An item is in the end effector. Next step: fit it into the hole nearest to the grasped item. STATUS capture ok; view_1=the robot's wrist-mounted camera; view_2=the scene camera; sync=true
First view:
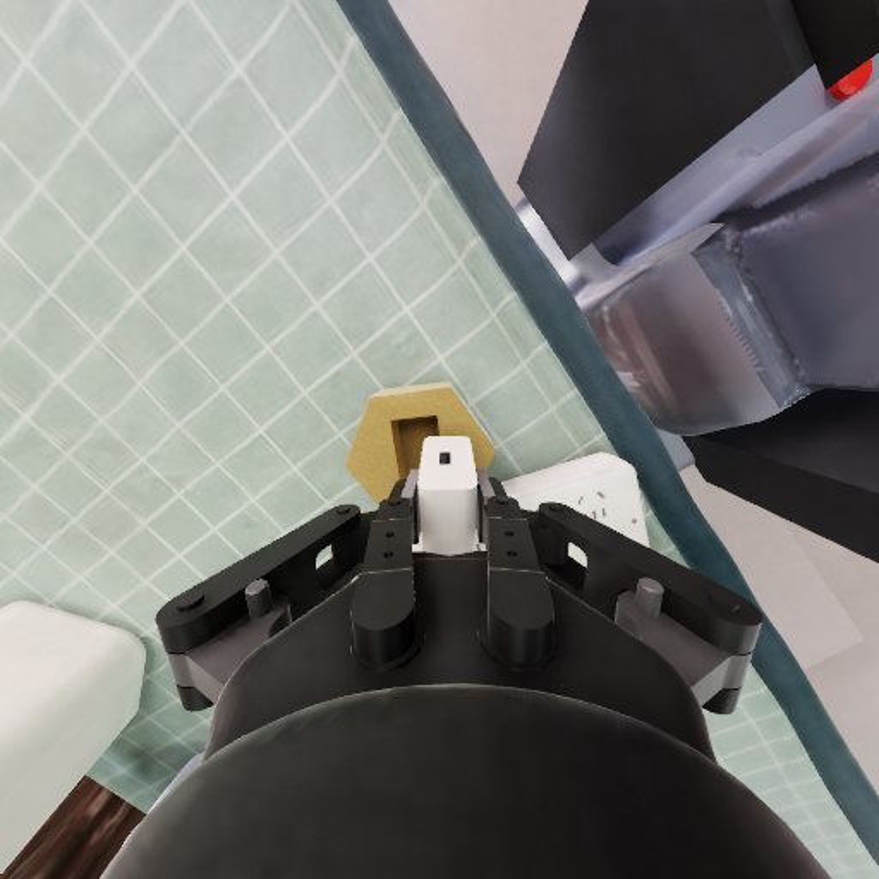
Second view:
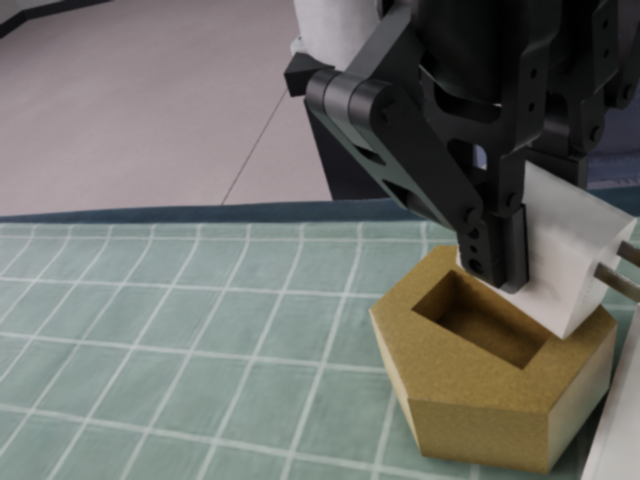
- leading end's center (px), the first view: (447, 472)
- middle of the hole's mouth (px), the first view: (419, 458)
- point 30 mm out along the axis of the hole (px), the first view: (413, 477)
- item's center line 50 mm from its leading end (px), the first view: (448, 534)
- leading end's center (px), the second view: (525, 286)
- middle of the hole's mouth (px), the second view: (483, 314)
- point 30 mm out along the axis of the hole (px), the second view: (478, 260)
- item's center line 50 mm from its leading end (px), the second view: (547, 195)
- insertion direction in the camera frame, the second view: [0.25, 0.74, 0.62]
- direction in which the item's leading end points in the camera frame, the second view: [0.12, 0.66, 0.74]
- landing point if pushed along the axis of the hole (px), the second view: (525, 297)
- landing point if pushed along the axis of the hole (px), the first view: (447, 468)

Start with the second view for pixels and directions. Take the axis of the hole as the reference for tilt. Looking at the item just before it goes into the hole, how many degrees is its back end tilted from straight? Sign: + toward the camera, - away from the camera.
+7°

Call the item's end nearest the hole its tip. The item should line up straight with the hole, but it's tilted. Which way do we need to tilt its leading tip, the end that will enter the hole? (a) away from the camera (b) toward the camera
b

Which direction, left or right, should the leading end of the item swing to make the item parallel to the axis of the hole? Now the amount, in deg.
right, 9°

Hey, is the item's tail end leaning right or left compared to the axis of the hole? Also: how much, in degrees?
right, 9°

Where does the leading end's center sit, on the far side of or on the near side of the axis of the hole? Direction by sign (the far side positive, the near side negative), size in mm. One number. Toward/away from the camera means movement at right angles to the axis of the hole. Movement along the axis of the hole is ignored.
+8.8

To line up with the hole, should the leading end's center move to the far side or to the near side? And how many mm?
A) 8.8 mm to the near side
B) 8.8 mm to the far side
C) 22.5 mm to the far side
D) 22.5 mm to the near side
A

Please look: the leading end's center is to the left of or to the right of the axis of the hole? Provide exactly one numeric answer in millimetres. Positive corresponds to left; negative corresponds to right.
-16.5

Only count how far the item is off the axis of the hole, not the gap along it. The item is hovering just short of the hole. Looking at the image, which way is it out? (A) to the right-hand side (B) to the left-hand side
A

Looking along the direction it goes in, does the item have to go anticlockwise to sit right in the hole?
Yes

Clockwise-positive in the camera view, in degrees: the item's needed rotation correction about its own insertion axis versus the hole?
-5°
